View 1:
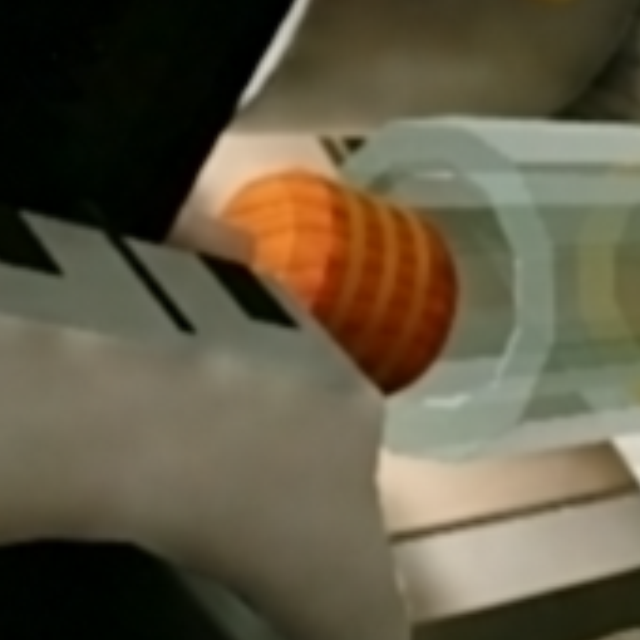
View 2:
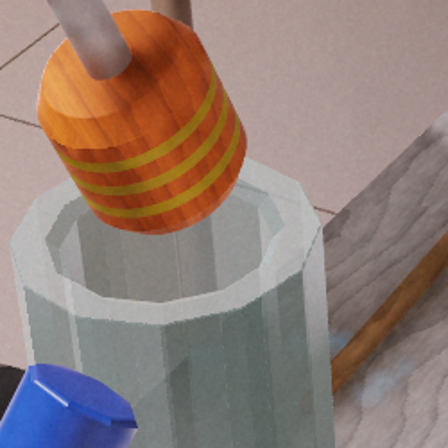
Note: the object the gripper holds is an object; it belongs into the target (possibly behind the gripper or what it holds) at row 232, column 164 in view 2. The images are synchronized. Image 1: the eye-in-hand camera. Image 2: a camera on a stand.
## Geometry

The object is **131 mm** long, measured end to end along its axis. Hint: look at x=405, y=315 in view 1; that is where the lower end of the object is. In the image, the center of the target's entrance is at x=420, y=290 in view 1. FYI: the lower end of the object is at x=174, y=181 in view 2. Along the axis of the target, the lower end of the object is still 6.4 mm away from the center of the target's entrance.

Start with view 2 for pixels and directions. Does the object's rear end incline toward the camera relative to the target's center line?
yes

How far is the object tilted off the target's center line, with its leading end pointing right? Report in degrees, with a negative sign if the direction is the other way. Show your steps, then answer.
Leading end at x=174, y=181
30 mm back along its center line: x=98, y=42
If it were straight, that would be at x=156, y=4
The difference has a component of 61.2 px left
At about 7.05 px/mm, that's 61.2 / 7.05 = 8.7 mm
Its rear end leans asin(8.7 / 30) = 17° that way, so its leading end points right
=> 17

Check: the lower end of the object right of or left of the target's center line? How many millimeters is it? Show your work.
Leading end at x=174, y=181, target at x=164, y=232
Gap along the axis ≈ 6.4 mm
Pushed straight in, it lands at x=178, y=216
Its miss has a component of 15.1 px right
Scale that way ≈ 6.62 px/mm
Offset = 15.1 / 6.62 = 2.3 mm
=> right, 2.3 mm

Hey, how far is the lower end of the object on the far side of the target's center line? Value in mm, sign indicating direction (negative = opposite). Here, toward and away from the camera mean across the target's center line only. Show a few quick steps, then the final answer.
View 2: leading end at x=174, y=181, target at x=164, y=232
View 1: leading end at x=405, y=315, target at x=420, y=290
Let g be the gap along the axis, d the offset away from view 2's camera, and s the offset to the right in view 2
s ≈ 2.3 mm
In view 2 it looks 7.5 mm out along the axis: 0.83 g + 0.56 d = 7.5
In view 1 it looks 2.2 mm out along the axis: 0.7 g - 0.69 d + 0.17 s = 2.2
Solving: g = 6.4 mm, d = 3.9 mm
=> 3.9

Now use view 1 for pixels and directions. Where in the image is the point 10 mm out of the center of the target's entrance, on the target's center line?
x=366, y=293

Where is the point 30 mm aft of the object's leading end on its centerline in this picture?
x=213, y=247

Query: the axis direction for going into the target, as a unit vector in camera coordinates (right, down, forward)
[0.75, -0.04, 0.66]

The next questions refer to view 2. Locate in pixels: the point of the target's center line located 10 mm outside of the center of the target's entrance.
x=158, y=176

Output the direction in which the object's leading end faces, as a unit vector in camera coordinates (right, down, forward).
[0.37, 0.60, 0.70]

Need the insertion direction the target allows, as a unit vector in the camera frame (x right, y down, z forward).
[0.10, 0.80, 0.59]

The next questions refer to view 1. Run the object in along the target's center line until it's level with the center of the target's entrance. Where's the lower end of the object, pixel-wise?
x=439, y=313

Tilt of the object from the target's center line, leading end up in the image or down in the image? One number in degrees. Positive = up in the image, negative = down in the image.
-19

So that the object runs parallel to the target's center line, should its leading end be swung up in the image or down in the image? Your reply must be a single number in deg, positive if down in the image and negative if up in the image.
-19
